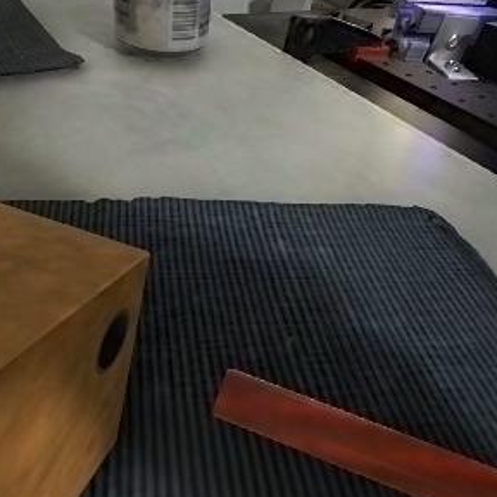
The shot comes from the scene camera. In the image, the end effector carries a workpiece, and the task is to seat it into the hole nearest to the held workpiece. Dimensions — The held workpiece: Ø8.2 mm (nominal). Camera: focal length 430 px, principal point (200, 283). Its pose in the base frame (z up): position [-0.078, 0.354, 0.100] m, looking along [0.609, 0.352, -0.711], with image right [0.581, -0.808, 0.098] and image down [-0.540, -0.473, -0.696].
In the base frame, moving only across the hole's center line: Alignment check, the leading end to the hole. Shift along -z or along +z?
-z

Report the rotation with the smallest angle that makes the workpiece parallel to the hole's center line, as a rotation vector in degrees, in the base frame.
[0, 0, 1]

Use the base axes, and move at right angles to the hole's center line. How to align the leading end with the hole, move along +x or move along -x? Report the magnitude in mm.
2.1 mm +x

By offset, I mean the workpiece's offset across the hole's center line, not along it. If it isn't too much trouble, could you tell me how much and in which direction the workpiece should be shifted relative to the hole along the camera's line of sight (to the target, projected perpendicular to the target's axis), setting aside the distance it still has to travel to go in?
1.8 mm away from the camera

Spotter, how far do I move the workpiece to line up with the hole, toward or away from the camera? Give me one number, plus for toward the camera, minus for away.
-1.8 mm

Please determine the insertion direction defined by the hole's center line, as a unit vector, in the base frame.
[-0.27, 0.96, 0.00]

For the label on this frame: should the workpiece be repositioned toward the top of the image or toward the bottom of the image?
Top

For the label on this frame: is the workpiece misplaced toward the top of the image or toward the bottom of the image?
Bottom

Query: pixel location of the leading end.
(220, 390)

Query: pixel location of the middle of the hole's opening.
(113, 341)

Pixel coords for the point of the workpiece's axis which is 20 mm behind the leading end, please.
(338, 436)

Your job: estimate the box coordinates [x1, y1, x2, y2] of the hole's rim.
[98, 313, 127, 369]

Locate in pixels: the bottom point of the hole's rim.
(102, 369)

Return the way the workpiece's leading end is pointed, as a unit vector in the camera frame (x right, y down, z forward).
[-0.93, -0.32, 0.18]

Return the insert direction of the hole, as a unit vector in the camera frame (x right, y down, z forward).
[-0.93, -0.31, 0.18]

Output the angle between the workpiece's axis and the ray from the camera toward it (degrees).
87

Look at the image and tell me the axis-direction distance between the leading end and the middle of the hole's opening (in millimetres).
21.2

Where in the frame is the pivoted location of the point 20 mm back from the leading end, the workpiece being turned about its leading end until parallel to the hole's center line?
(338, 435)

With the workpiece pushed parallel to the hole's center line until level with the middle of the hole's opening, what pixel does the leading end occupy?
(107, 348)
